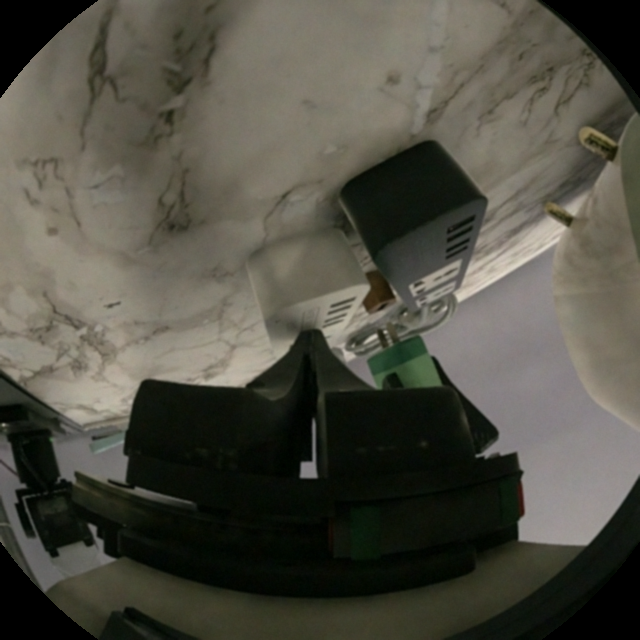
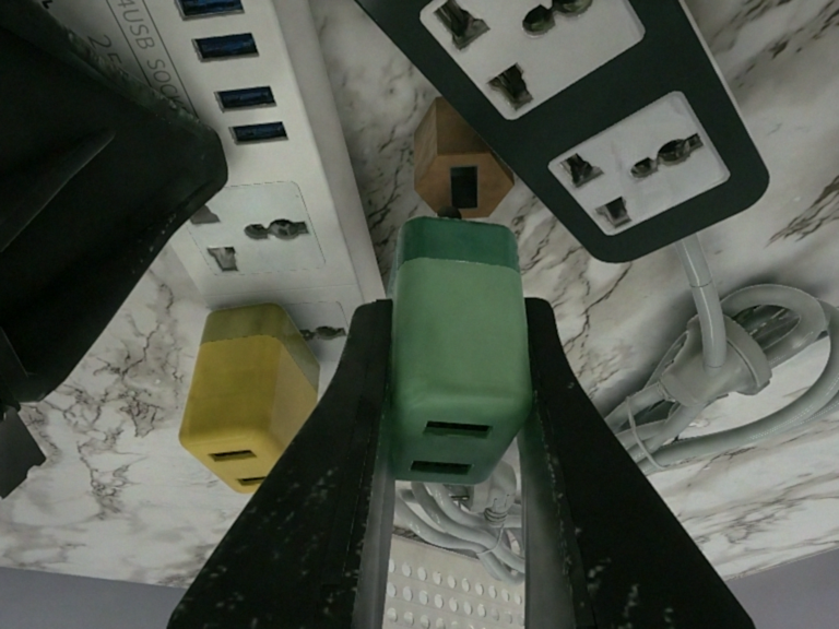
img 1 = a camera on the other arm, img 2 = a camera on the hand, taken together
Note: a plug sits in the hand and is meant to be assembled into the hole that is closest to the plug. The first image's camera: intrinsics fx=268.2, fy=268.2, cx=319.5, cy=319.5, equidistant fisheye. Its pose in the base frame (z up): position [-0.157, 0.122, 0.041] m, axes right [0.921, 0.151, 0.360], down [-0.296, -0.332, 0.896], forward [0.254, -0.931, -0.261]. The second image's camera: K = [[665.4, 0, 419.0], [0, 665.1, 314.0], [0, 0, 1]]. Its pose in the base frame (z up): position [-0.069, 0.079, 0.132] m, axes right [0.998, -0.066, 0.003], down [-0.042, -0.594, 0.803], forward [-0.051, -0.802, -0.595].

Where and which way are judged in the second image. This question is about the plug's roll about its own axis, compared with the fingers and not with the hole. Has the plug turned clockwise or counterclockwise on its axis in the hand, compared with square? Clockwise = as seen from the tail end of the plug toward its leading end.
clockwise
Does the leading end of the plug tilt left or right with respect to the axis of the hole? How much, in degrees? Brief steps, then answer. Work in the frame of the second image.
Leading end at (443, 225)
50 mm back along its center line: (447, 397)
If it were straight, that would be at (449, 396)
The difference has a component of 1.9 px left
At about 4.73 px/mm, that's 1.9 / 4.73 = 0.4 mm
Its tail end leans asin(0.4 / 50) = 0° that way
Answer: 0°
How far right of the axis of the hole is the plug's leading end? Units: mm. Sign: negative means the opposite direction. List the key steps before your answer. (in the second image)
Leading end at (443, 225), hole at (464, 188)
Gap along the axis ≈ 13.0 mm
Pushed straight in, it lands at (442, 190)
Its miss has a component of 21.8 px left
Scale that way ≈ 3.75 px/mm
Offset = 21.8 / 3.75 = 5.8 mm
Answer: -5.8
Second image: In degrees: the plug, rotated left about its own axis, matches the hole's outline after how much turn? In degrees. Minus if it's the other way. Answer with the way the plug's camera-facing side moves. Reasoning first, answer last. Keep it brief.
Across its leading end, its midline runs from (433, 224) to (453, 226)
Matched to the hole, that would run from (433, 225) to (454, 224)
So it's rolled about 13° right
Answer: 13
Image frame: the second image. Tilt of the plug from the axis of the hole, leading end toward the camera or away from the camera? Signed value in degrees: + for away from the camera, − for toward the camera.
0
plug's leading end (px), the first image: (383, 325)
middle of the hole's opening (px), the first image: (382, 306)
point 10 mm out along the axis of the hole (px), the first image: (388, 319)
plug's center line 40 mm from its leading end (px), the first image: (405, 378)
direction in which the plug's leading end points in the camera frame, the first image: [-0.35, -0.90, 0.26]
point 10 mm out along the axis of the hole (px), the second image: (466, 215)
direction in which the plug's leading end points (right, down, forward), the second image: [0.00, -0.81, 0.59]
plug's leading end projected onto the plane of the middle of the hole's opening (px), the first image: (375, 309)
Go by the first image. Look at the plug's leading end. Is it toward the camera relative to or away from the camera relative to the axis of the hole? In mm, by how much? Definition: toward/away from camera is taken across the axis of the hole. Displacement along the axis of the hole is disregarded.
toward, 2.5 mm
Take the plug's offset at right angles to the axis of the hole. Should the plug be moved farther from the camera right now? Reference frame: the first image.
Yes
